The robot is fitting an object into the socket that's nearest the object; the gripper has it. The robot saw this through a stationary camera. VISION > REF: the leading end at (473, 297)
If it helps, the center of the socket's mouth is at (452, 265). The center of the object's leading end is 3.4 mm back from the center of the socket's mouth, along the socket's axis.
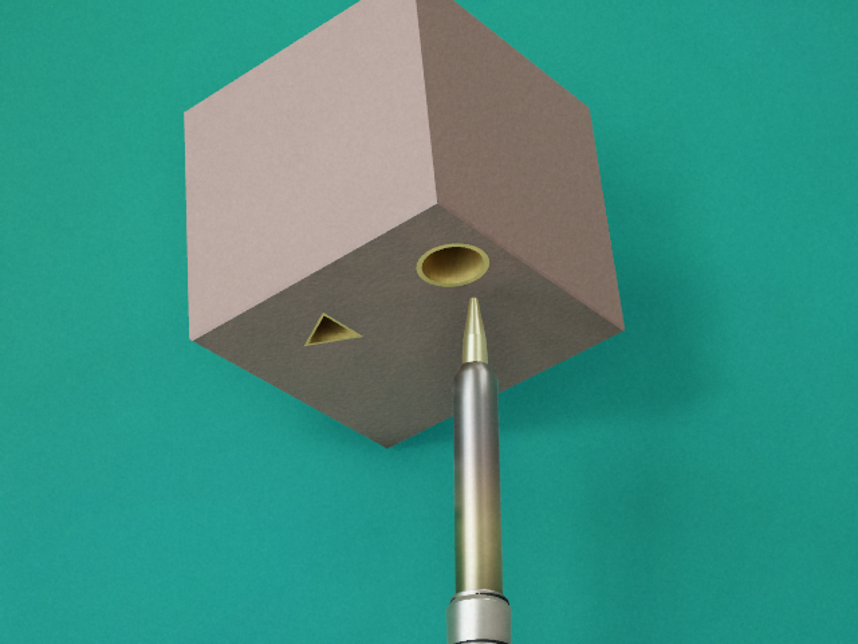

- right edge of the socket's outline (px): (484, 261)
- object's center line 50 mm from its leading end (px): (478, 565)
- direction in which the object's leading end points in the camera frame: [-0.01, -0.88, 0.47]
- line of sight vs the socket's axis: 54 degrees
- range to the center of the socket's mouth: 37.5 cm
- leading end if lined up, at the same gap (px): (454, 281)
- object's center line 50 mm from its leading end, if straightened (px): (502, 550)
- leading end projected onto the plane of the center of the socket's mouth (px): (471, 281)
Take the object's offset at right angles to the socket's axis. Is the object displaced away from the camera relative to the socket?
Yes
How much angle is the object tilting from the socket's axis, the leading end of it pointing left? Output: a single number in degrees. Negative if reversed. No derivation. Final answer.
-5
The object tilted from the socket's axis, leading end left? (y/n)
no
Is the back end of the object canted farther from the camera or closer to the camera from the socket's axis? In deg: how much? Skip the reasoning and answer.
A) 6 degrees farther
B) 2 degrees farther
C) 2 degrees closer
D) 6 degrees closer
A
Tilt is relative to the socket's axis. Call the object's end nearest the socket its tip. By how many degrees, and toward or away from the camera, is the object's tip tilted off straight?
6 degrees, toward the camera.
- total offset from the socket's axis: 6.1 mm
